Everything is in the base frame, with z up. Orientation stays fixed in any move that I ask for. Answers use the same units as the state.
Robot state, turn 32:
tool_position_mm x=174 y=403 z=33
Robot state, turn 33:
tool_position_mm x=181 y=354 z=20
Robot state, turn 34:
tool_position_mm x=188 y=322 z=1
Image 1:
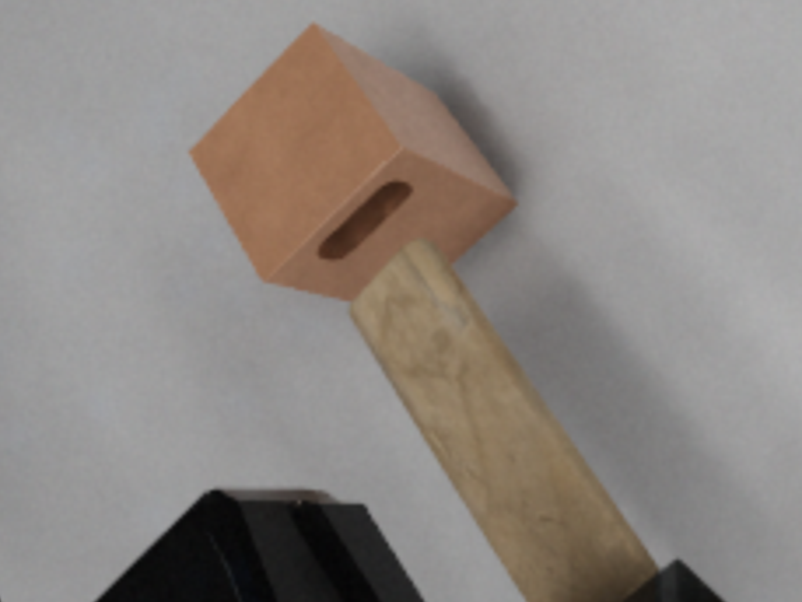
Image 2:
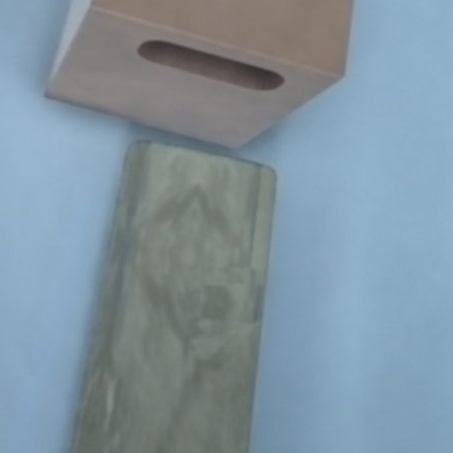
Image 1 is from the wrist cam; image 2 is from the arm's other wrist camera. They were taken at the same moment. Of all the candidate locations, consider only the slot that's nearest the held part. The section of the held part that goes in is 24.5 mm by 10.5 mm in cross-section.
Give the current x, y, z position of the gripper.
x=188 y=322 z=1
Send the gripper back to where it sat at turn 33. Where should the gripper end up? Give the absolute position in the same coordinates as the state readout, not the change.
x=181 y=354 z=20
